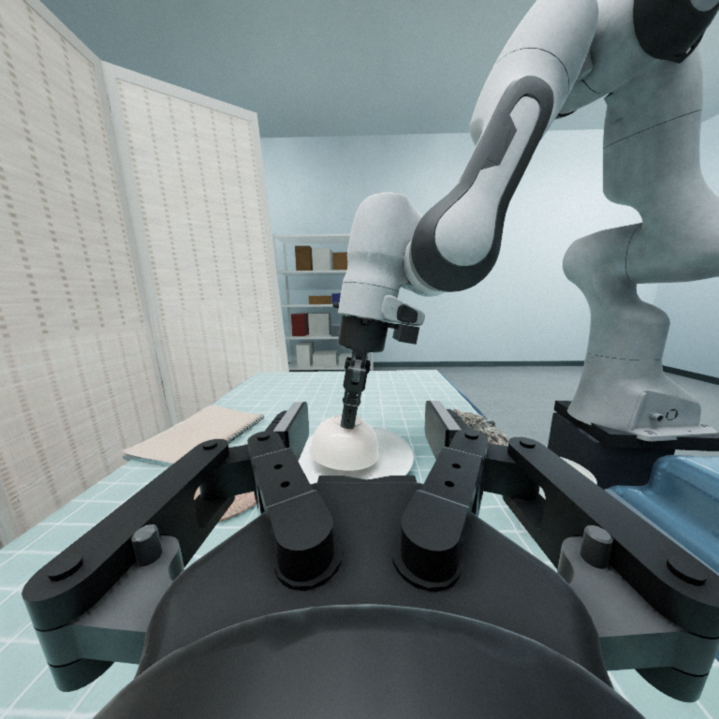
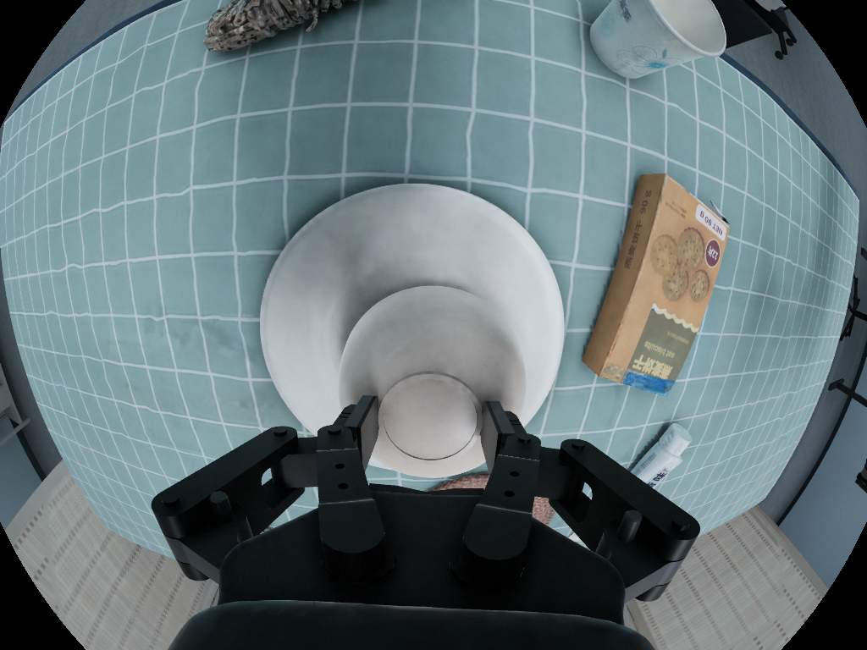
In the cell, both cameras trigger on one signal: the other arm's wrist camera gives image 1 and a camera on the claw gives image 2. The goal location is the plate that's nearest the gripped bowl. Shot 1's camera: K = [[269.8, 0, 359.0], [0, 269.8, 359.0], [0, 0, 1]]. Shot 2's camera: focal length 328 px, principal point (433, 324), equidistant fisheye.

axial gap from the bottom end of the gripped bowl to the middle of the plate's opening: 9.9 mm
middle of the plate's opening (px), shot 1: (353, 452)
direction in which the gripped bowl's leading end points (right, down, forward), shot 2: [0.02, -0.20, 0.98]
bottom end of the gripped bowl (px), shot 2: (432, 379)

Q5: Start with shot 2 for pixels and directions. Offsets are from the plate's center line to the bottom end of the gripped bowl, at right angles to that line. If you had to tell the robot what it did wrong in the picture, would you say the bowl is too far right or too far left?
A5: I'd say it's too far right.

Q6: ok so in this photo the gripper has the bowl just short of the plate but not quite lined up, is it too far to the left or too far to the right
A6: too far to the right

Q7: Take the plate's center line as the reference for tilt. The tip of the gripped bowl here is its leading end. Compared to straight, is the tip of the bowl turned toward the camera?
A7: No

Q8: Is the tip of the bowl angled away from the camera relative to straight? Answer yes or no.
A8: yes

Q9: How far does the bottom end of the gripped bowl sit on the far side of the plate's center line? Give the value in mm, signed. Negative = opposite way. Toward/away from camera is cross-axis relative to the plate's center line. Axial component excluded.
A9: 16.9

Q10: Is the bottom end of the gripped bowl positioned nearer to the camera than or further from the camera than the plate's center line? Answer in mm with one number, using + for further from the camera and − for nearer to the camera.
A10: 16.9
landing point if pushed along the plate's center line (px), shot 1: (344, 456)
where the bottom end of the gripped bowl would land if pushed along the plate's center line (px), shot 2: (431, 372)
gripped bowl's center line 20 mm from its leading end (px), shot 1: (345, 440)
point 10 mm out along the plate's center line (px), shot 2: (413, 356)
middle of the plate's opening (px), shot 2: (413, 349)
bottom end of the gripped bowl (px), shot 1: (344, 451)
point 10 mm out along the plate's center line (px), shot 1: (353, 447)
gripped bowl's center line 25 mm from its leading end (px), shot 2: (431, 395)
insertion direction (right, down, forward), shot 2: [-0.06, -0.31, 0.95]

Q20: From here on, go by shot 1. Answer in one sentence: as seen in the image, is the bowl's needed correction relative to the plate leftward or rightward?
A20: Its needed correction is rightward.

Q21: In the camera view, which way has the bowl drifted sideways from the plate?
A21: To the left
